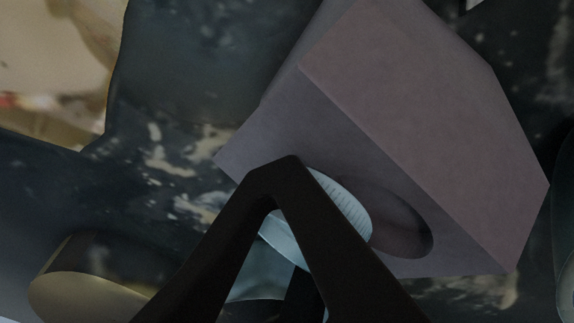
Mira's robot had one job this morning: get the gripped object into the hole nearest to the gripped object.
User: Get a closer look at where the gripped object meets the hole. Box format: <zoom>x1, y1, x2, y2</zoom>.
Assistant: <zoom>190, 13, 500, 323</zoom>
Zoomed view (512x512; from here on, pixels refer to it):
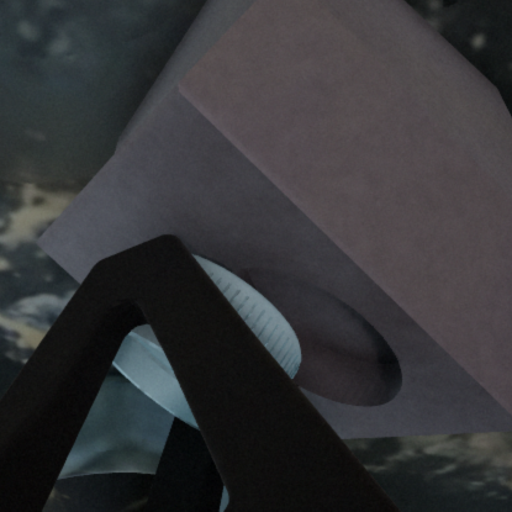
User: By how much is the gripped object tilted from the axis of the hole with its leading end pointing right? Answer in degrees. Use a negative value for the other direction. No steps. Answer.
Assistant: 0
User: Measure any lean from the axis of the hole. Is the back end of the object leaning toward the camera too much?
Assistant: No
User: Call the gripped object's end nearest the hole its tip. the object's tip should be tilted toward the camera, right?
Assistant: no
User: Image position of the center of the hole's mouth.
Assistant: (304, 340)
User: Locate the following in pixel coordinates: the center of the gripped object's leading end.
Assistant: (224, 309)
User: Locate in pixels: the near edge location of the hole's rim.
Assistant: (339, 298)
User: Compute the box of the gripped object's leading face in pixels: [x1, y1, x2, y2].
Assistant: [151, 247, 304, 366]
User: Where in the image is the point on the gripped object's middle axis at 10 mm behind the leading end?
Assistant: (190, 356)
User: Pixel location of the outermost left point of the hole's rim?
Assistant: (220, 282)
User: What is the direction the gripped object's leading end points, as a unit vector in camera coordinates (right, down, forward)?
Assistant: [0.58, -0.73, 0.37]
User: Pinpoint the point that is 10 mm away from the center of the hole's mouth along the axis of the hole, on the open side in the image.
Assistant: (274, 386)
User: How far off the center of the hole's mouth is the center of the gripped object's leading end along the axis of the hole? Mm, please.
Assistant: 4.1 mm
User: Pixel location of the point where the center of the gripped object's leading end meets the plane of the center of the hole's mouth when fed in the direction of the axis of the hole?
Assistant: (237, 291)
